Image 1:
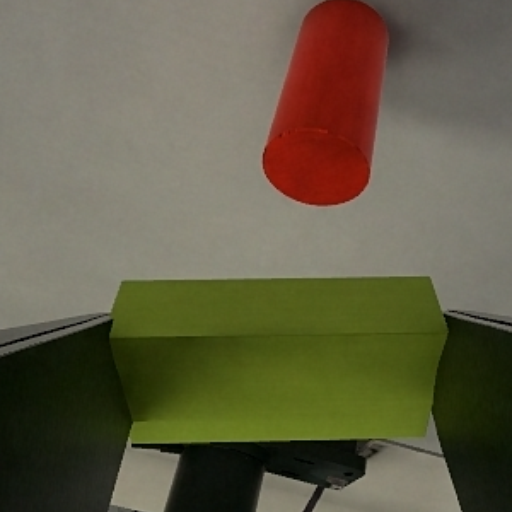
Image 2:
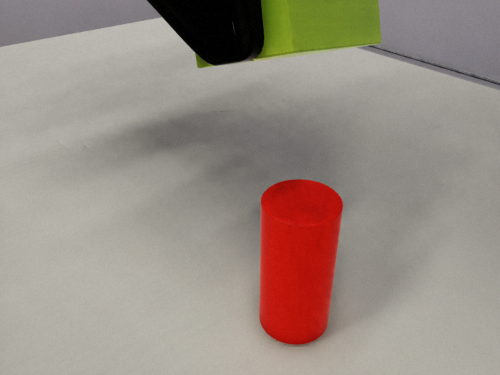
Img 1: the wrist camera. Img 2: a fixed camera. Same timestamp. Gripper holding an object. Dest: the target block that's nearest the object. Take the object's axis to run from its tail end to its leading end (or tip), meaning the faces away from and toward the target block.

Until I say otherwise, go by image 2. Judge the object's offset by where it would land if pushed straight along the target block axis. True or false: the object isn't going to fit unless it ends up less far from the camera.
True
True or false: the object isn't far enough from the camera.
False
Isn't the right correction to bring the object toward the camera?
Yes
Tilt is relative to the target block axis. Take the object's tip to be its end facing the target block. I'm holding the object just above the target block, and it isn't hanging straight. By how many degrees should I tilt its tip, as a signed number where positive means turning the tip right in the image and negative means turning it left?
-10.0°
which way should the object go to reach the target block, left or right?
right
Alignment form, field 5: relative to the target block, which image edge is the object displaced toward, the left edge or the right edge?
Left edge
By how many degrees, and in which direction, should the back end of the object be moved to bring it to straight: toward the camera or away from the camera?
18.3°, toward the camera
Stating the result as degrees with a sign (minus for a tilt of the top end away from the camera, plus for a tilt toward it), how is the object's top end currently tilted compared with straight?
-18.3°
